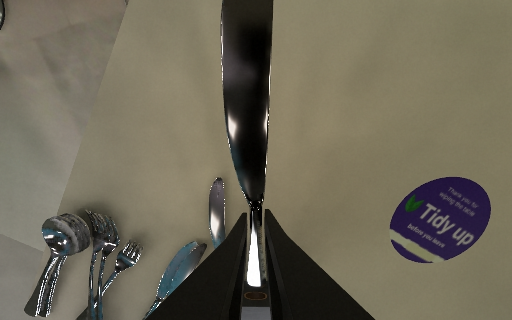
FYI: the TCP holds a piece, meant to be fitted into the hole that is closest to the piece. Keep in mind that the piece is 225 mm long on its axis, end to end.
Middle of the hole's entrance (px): x=255, y=295
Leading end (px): x=256, y=287
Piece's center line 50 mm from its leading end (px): x=255, y=260
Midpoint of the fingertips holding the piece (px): x=255, y=217
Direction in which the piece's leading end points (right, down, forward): [0.00, 0.85, 0.53]
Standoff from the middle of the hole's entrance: 7.6 mm
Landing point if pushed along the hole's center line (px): x=256, y=290

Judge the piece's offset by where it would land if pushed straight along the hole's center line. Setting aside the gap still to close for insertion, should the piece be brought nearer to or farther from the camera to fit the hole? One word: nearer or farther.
nearer

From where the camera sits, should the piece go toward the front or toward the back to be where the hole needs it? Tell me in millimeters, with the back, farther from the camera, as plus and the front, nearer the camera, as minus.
-4.4 mm

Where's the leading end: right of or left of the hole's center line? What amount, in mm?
Right, 0.9 mm

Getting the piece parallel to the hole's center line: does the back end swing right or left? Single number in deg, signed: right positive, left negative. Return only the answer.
-1

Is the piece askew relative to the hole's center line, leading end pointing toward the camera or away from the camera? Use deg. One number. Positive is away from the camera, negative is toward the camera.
0
